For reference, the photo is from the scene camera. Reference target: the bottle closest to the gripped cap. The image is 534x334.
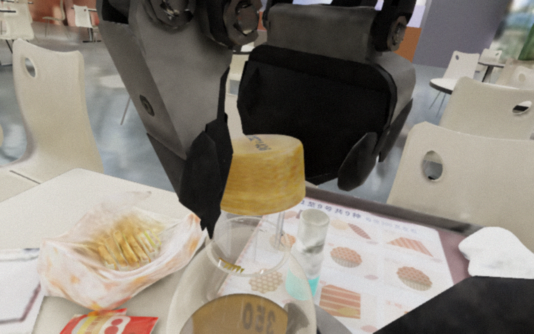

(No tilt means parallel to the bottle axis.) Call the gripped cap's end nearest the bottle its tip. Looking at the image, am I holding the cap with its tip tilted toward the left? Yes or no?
No

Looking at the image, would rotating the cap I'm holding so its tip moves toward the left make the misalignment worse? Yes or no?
No
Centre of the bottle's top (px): (251, 206)
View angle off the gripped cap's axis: 68°

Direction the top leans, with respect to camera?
Away from the camera.

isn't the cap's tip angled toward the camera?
yes
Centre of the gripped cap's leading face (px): (259, 195)
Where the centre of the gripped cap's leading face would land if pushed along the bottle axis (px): (257, 210)

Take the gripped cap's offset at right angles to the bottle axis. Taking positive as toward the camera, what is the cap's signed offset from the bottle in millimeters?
+2 mm

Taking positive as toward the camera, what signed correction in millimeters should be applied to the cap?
-2 mm
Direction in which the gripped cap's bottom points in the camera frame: [0.06, 0.95, 0.30]
